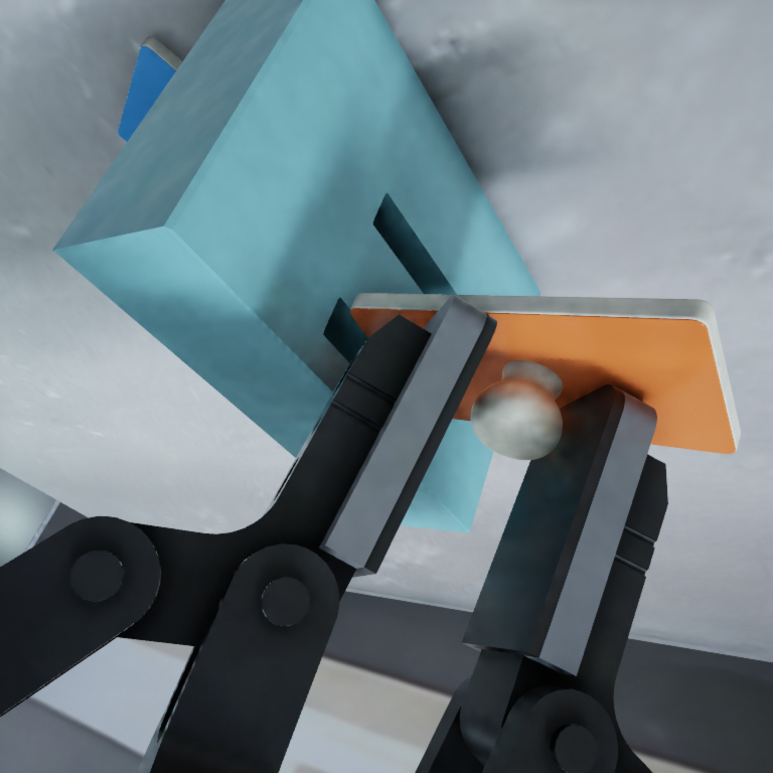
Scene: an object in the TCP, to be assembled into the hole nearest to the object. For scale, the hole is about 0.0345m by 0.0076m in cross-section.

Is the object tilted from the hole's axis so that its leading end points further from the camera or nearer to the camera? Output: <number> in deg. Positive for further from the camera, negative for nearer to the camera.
-0.2

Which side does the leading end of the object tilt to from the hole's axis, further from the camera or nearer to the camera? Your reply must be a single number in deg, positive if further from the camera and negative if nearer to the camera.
-0.2

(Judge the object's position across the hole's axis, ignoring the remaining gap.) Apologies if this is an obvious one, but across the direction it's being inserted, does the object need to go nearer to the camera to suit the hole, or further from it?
further

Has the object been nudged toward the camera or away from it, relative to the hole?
Toward it

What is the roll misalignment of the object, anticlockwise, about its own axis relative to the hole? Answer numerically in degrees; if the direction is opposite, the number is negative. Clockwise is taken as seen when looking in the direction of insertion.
-1.7

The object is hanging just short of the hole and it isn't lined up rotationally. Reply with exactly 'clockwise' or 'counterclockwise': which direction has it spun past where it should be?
clockwise

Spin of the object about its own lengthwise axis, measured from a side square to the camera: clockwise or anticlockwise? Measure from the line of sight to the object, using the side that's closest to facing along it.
clockwise

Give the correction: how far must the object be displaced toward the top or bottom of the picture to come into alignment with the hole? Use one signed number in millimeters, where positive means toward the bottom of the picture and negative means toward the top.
+3.0 mm

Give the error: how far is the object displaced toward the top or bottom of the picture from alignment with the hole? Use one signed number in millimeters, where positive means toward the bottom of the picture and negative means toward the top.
-3.0 mm
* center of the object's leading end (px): x=391, y=358
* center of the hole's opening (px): x=385, y=376
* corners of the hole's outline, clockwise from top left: x=339, y=296, x=436, y=410, x=424, y=445, x=322, y=333
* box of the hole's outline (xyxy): [322, 296, 436, 445]
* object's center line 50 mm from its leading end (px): x=700, y=383
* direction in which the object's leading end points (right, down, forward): [-0.81, -0.09, 0.58]
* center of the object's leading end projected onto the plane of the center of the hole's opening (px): x=377, y=358
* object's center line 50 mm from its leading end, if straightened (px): x=701, y=346
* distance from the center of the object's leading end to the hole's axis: 3.6 mm
